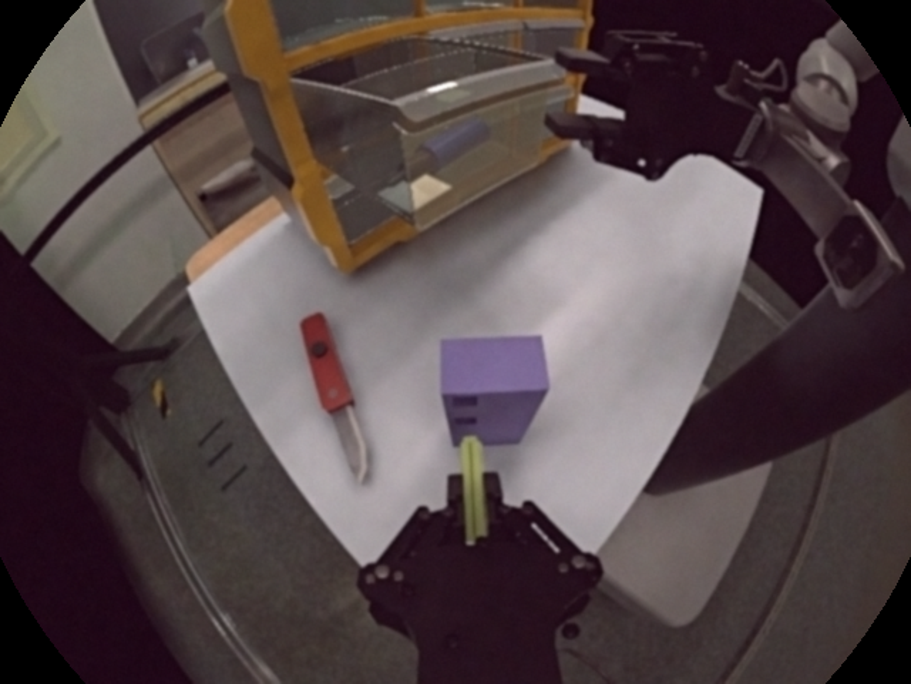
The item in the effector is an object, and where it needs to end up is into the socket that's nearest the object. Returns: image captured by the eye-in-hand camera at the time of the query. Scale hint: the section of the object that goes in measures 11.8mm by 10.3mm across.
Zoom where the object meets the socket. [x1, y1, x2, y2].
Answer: [400, 380, 550, 530]
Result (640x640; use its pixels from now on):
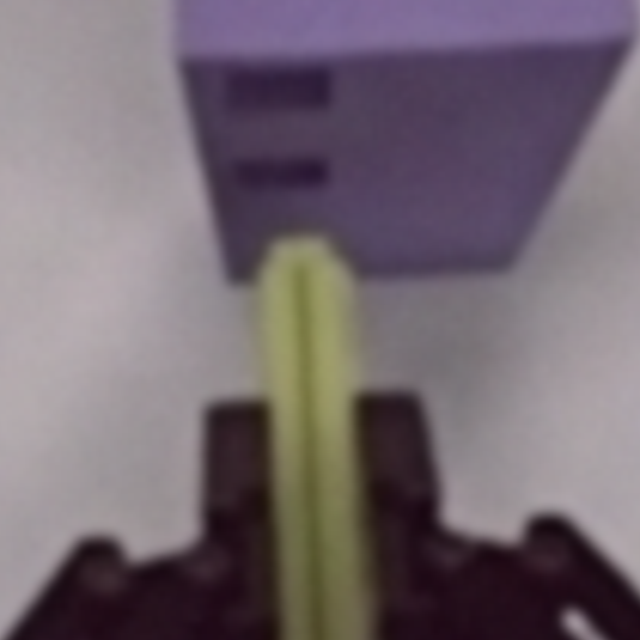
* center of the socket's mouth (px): [280, 174]
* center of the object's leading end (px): [303, 246]
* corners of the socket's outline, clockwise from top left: [230, 159], [328, 156], [327, 187], [235, 190]
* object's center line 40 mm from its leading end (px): [319, 563]
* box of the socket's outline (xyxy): [230, 156, 328, 190]
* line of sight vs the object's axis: 77°
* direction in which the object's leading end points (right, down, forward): [-0.04, -0.88, 0.48]
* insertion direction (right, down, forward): [-0.02, -0.86, 0.50]
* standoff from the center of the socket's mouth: 10.0 mm
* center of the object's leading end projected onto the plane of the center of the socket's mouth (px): [300, 171]
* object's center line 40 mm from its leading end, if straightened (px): [314, 563]
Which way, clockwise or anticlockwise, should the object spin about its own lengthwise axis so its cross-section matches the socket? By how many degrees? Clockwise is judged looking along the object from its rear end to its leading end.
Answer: Can't tell exactly from this view: probably between 13° clockwise and 18° anticlockwise. I'd look again from closer, or from another side.
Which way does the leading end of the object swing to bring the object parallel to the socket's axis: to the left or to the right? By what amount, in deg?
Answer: right, 1°
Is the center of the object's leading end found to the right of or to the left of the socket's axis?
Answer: right
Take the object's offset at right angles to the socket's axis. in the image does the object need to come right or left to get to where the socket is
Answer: left
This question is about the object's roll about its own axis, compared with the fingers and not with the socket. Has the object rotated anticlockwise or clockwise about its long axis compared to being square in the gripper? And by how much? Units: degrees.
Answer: Can't tell exactly from this view: probably between 6° clockwise and 24° anticlockwise. I'd look again from closer, or from another side.
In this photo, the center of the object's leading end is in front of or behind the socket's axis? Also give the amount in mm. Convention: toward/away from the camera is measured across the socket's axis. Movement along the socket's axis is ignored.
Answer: Can't tell exactly from this view: somewhere between 3.0 mm in front and 8.0 mm behind. I'd look again from closer, or from another side.
